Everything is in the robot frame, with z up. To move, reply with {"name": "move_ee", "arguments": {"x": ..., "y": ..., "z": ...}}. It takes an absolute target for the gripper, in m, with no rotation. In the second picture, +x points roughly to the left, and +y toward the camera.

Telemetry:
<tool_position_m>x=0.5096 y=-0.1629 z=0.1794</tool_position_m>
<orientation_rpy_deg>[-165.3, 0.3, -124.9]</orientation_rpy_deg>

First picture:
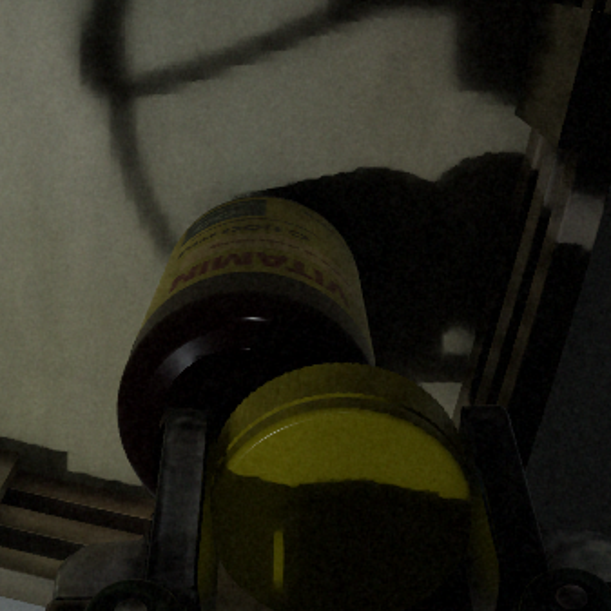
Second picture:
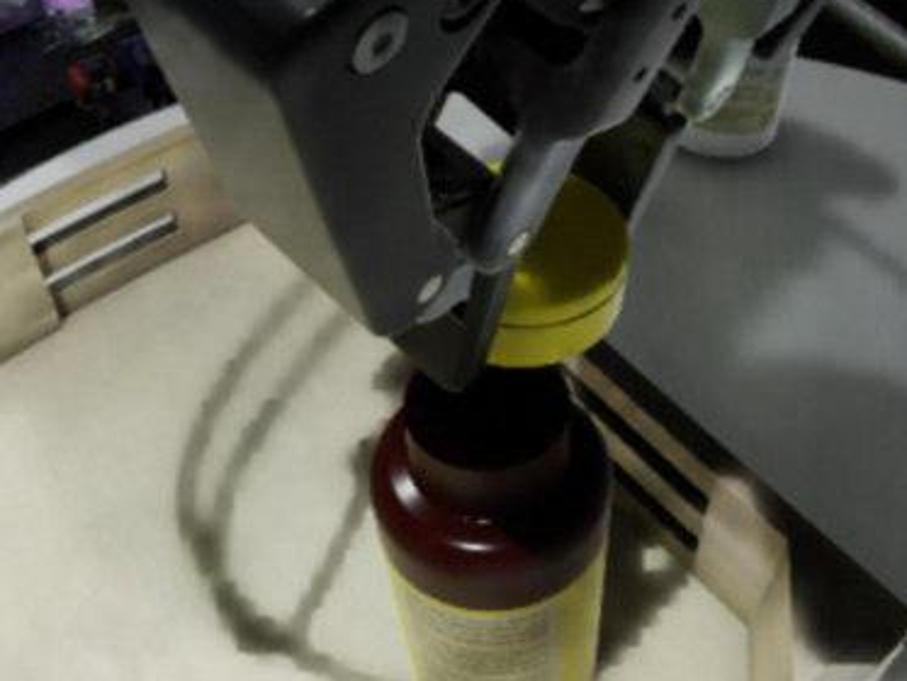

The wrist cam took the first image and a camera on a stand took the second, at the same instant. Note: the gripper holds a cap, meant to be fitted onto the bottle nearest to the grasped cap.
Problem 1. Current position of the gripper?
x=0.5096 y=-0.1629 z=0.1794
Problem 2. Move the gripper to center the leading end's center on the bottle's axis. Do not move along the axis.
{"name": "move_ee", "arguments": {"x": 0.5138, "y": -0.1465, "z": 0.1794}}
